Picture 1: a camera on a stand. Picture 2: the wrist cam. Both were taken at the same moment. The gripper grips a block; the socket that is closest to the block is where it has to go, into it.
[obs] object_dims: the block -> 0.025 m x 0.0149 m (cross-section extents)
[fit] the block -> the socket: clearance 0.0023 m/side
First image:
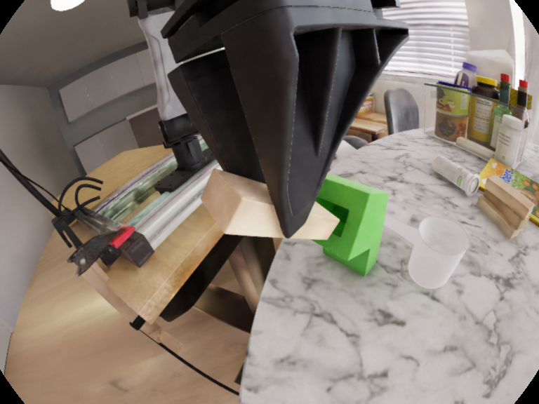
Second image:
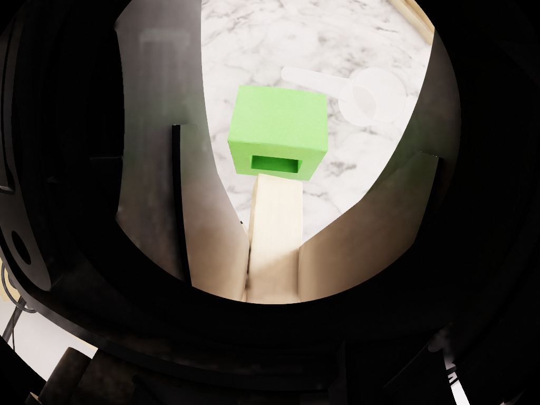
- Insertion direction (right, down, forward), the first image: [0.74, -0.04, 0.67]
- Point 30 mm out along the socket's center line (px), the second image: (270, 215)
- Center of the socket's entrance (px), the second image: (275, 164)
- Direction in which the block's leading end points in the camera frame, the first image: [0.67, 0.16, 0.72]
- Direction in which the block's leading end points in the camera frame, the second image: [0.06, -0.89, 0.45]
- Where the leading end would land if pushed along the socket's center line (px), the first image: (329, 217)
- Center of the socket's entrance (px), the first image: (327, 215)
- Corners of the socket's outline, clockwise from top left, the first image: (313, 195), (349, 209), (340, 237), (307, 220)
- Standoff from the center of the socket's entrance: 11.6 mm
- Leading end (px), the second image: (277, 183)
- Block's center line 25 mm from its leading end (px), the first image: (296, 214)
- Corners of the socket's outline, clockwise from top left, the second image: (249, 154), (303, 160), (297, 173), (250, 168)
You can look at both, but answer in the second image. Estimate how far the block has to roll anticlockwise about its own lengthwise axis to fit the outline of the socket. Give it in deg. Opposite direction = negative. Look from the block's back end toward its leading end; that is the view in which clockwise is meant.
+12
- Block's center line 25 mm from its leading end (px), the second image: (274, 225)
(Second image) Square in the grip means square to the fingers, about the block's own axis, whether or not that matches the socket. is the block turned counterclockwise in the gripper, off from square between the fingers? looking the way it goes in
no
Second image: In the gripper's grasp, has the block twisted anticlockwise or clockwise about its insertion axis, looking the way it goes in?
Clockwise
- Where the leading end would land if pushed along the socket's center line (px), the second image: (278, 165)
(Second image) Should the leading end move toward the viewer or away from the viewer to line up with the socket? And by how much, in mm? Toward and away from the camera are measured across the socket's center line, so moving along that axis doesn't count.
Toward, 0.1 mm
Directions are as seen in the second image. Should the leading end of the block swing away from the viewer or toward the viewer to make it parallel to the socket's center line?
Toward
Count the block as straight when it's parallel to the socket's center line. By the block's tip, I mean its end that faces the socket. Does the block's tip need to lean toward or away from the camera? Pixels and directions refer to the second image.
It needs to lean toward the camera.
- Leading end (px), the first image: (319, 218)
